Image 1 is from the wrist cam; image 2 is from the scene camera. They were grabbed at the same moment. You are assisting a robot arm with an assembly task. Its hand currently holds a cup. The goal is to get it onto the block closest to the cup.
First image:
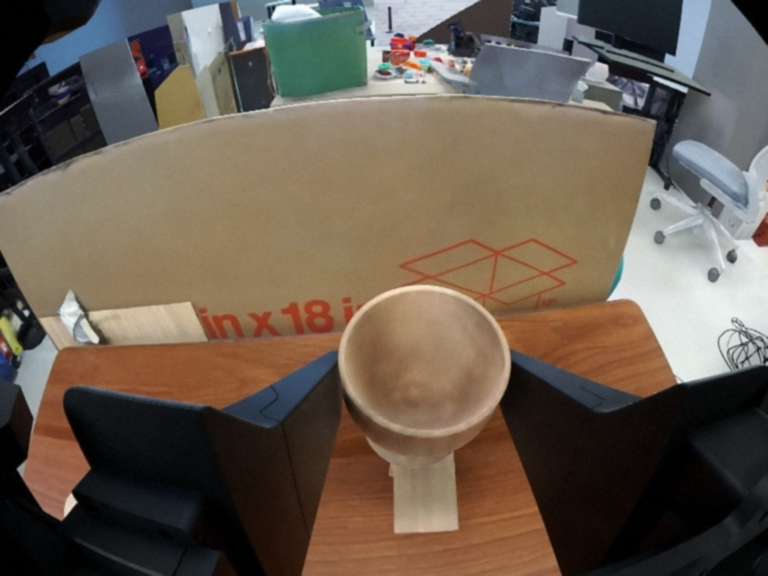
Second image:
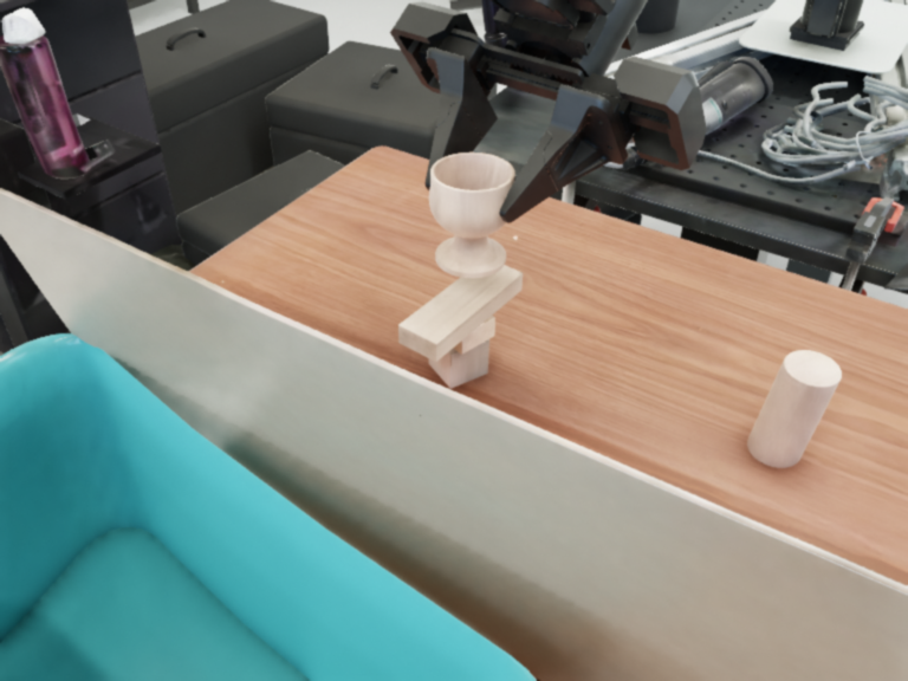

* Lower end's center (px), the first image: (413, 418)
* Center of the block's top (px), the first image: (423, 441)
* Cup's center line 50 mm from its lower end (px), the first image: (423, 364)
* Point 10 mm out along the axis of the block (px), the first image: (424, 435)
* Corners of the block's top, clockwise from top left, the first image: (391, 361), (445, 360), (459, 530), (393, 533)
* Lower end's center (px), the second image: (470, 259)
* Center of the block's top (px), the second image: (462, 297)
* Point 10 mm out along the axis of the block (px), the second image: (463, 284)
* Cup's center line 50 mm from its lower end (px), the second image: (472, 182)
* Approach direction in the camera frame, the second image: [-0.01, 0.77, 0.64]
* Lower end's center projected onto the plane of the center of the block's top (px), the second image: (469, 301)
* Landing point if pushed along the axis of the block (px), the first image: (410, 439)
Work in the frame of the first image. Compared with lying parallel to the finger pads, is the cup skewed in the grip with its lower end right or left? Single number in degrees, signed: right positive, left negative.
0
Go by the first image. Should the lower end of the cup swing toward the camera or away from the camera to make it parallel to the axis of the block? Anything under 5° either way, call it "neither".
neither
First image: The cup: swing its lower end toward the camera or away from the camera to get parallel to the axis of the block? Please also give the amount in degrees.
Toward, 1°
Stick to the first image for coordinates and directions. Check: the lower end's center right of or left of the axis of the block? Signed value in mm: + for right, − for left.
-6.1
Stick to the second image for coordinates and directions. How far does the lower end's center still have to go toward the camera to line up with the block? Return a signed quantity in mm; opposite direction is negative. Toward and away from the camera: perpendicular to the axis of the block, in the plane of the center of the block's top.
-4.4
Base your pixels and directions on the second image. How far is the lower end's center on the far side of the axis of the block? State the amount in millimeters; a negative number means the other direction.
-4.4
